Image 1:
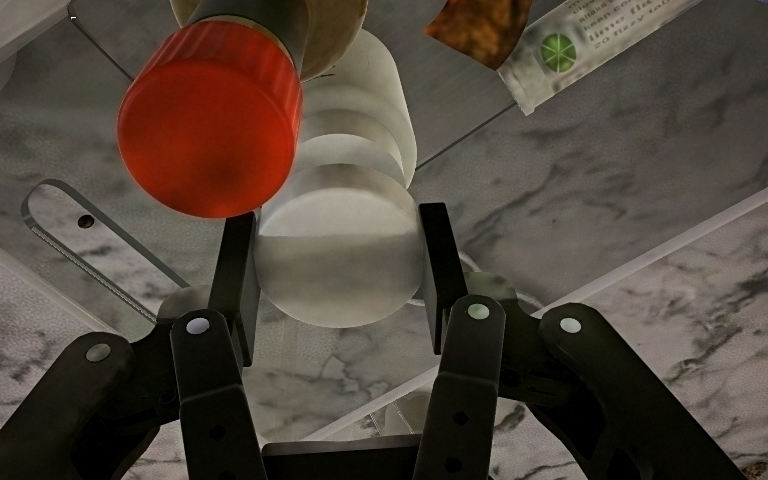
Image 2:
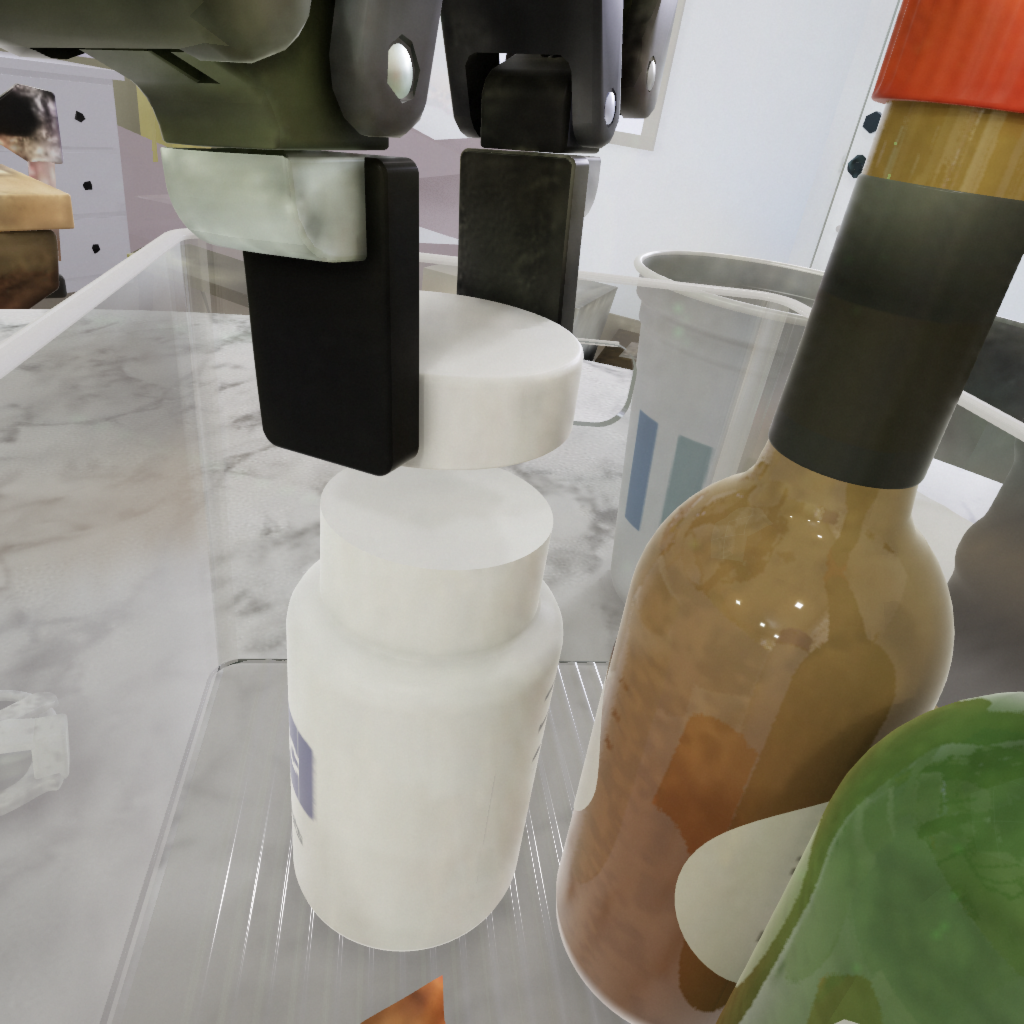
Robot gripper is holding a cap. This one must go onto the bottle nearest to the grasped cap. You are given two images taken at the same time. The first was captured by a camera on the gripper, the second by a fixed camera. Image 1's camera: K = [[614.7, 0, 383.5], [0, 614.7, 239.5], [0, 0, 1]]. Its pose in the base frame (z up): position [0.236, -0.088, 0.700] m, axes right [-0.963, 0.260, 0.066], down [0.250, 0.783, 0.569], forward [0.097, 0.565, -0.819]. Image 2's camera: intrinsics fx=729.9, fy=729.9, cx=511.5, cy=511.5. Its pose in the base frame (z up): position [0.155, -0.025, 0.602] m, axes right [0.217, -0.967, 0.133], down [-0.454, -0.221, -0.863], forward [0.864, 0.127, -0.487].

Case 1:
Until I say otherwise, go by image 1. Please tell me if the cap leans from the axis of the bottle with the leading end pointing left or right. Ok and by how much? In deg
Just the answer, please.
0°
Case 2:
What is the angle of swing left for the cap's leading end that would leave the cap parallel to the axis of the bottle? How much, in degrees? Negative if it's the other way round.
0
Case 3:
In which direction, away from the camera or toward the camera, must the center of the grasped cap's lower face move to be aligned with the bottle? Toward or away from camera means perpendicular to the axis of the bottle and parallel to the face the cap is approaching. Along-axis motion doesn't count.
toward
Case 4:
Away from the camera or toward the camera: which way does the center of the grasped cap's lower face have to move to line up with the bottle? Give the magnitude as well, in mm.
3.3 mm toward
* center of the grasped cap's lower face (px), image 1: (340, 235)
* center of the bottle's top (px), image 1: (339, 195)
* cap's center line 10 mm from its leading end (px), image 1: (340, 256)
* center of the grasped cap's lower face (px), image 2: (432, 407)
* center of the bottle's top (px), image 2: (439, 503)
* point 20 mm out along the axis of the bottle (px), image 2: (450, 396)
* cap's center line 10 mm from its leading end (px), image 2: (437, 348)
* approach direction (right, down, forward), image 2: [-0.13, 0.86, 0.49]
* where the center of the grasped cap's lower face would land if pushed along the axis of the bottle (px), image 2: (424, 497)
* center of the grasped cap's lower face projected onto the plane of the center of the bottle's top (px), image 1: (339, 204)
